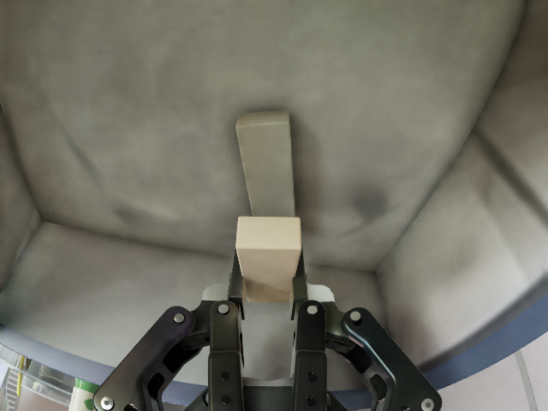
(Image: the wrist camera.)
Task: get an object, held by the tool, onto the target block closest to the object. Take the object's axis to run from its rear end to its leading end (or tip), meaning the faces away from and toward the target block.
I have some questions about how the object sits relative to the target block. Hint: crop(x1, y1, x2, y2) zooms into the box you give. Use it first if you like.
crop(110, 71, 450, 411)
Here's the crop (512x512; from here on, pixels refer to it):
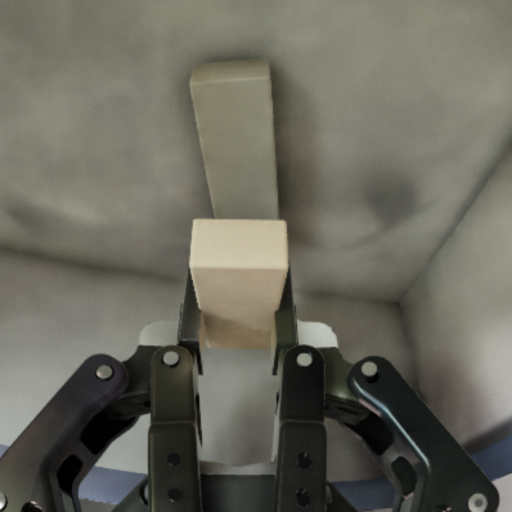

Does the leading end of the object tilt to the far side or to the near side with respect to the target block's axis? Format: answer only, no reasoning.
Near side

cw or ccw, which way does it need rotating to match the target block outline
ccw

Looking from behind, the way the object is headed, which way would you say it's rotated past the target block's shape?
Clockwise.

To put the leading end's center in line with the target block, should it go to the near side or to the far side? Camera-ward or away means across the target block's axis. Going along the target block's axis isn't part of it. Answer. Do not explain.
Near side

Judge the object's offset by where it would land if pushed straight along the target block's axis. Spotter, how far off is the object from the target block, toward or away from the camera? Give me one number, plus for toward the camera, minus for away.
-22.1 mm

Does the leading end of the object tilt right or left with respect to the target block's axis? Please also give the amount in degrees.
0.0°

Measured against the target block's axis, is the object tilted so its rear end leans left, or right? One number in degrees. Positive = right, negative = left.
0.0

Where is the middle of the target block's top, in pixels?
(241, 175)

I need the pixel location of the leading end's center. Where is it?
(239, 278)

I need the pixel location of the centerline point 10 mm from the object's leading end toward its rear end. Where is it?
(238, 306)

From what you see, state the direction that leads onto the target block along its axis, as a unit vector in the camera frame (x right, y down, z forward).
[0.00, -0.68, 0.74]

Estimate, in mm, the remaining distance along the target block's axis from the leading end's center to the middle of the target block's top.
28.2 mm

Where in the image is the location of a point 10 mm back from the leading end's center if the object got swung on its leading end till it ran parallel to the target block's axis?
(238, 303)

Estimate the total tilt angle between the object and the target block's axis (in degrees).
12.0
